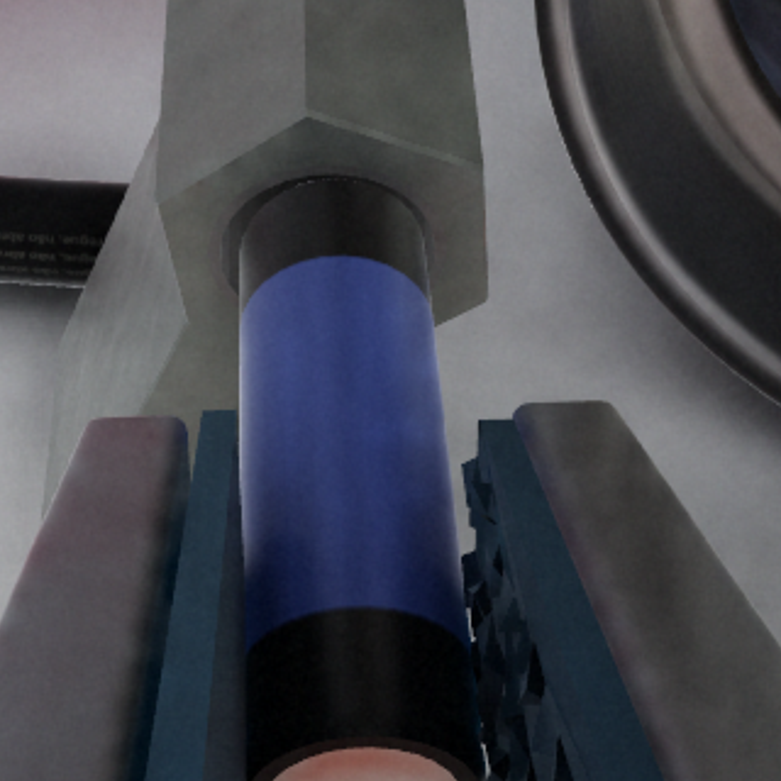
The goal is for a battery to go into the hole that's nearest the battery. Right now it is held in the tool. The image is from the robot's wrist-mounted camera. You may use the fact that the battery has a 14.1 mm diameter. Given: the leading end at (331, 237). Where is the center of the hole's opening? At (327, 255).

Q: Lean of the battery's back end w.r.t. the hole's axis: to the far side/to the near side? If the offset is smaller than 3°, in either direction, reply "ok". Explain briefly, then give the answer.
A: If it were straight, the battery would be seen about 45° from end-on
It's seen about 39° from end-on
Its back end leans 45 - 39 = 6° to the near side, so its leading end points to the far side
Answer: Near side

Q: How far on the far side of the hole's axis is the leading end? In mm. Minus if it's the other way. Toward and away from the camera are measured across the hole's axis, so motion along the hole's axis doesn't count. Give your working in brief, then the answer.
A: Leading end at (331, 237), hole at (327, 255)
Gap along the axis ≈ 4.0 mm
Pushed straight in, it lands at (330, 202)
Its miss has a component of 52.8 px to the near side
Scale that way ≈ 8.95 px/mm
Offset = 52.8 / 8.95 = 5.9 mm
Answer: -5.9

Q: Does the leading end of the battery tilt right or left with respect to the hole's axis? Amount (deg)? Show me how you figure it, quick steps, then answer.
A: Leading end at (331, 237)
30 mm back along its center line: (347, 529)
If it were straight, that would be at (341, 557)
The difference has a component of 7.1 px right
At about 15.19 px/mm, that's 7.1 / 15.19 = 0.5 mm
Its back end leans asin(0.5 / 30) = 1° that way, so its leading end points left
Answer: Left, 1°

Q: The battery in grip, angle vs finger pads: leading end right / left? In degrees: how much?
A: 0°
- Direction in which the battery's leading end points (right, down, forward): [0.00, -0.74, 0.68]
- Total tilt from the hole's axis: 6°
